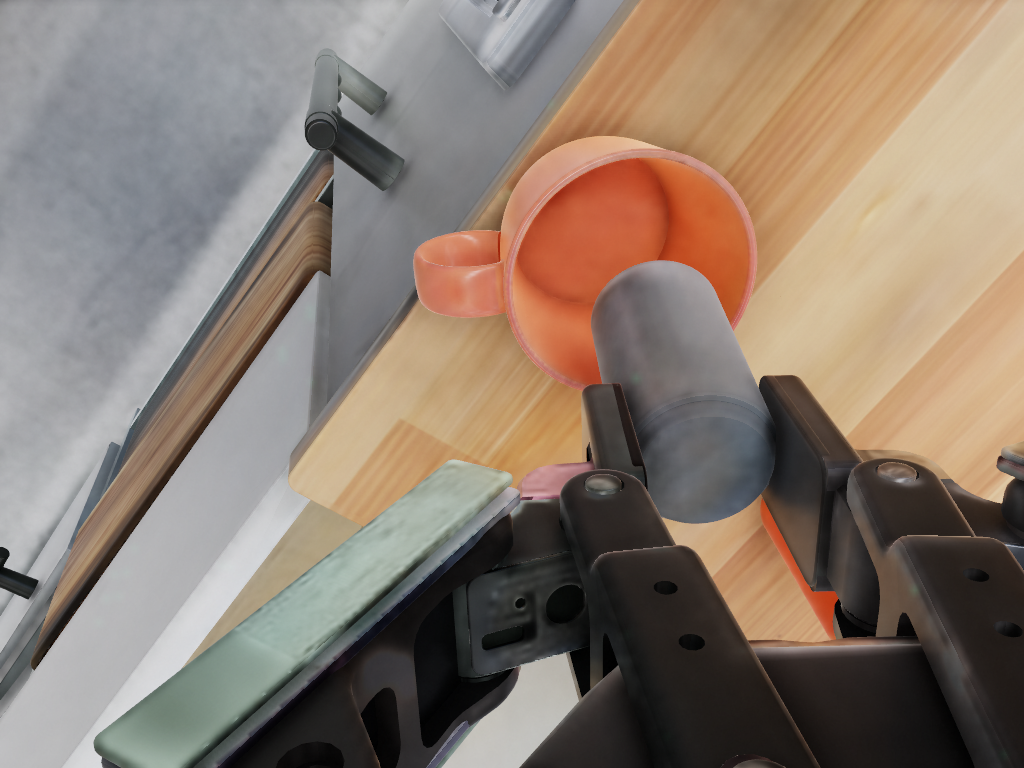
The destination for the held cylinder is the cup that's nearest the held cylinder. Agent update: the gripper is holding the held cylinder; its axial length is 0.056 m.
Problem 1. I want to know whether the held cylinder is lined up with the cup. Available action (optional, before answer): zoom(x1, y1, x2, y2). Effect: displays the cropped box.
zoom(350, 40, 880, 570)
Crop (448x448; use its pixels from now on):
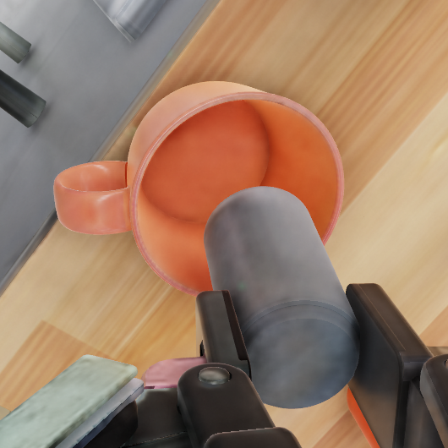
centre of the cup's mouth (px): [239, 203]
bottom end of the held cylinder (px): [257, 234]
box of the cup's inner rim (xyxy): [138, 101, 337, 294]
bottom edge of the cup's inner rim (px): [233, 295]
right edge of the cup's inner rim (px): [337, 197]
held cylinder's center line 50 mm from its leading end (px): [294, 350]
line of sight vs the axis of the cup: 26.9°
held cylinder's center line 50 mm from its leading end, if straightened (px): [331, 330]
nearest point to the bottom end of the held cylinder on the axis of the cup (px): [247, 213]
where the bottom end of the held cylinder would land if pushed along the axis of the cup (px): [249, 224]
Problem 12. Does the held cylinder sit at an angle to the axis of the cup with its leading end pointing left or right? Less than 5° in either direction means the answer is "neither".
right
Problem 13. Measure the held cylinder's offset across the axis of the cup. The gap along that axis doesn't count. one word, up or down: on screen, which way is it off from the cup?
down
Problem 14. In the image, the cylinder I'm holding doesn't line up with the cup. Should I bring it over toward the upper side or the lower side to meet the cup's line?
upper
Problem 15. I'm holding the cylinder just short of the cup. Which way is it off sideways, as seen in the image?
Right.
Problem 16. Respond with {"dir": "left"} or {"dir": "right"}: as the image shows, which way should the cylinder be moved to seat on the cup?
{"dir": "left"}
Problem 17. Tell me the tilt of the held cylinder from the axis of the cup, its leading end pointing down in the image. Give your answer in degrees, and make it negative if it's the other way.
-5.1
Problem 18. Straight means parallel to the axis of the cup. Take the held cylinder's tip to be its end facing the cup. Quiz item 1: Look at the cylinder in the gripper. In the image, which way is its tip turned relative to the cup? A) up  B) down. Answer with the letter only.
A
